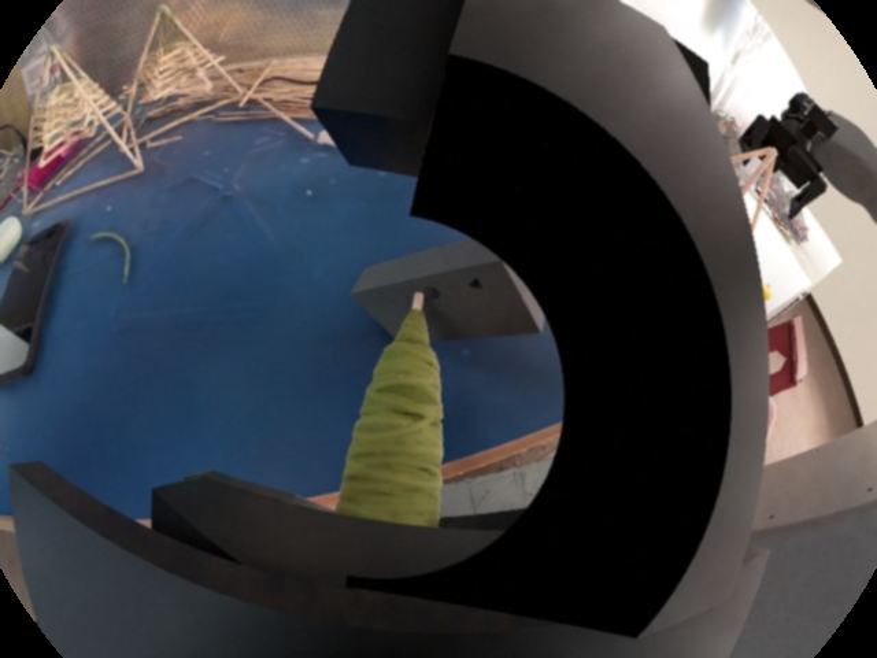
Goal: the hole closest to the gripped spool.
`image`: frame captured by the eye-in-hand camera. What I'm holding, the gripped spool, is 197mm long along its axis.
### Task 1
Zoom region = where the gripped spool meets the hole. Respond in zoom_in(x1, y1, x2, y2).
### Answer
zoom_in(350, 230, 490, 370)
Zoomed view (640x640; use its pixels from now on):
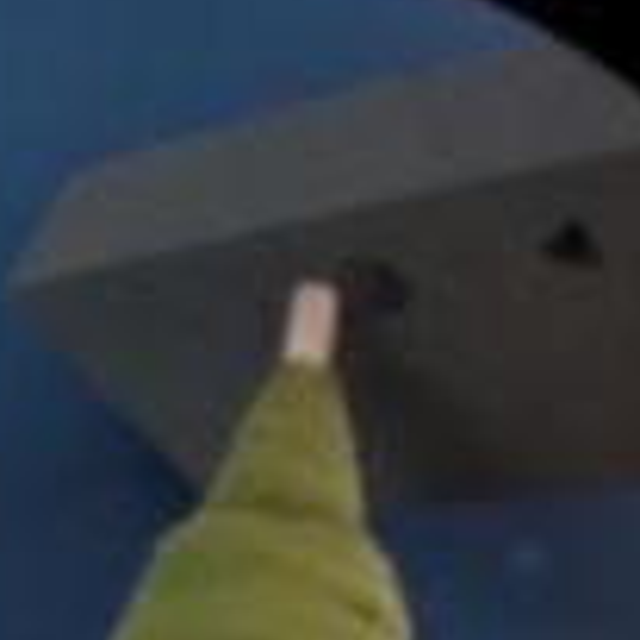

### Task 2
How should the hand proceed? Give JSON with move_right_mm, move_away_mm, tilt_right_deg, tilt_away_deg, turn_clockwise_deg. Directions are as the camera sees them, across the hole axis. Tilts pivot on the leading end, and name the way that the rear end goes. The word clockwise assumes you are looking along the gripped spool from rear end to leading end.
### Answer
{"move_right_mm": 4.6, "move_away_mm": -3.5, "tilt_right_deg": -13, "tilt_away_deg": 2, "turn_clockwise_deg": 0}

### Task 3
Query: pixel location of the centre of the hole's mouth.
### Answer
(370, 285)

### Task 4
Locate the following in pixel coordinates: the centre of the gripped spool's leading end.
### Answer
(316, 293)

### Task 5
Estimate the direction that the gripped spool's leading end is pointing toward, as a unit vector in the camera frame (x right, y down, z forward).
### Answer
[0.09, -0.85, 0.51]

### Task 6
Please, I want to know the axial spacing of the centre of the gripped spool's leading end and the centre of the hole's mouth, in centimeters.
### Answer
0.11

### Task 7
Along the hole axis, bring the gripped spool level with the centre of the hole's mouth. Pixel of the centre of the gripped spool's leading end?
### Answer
(320, 285)
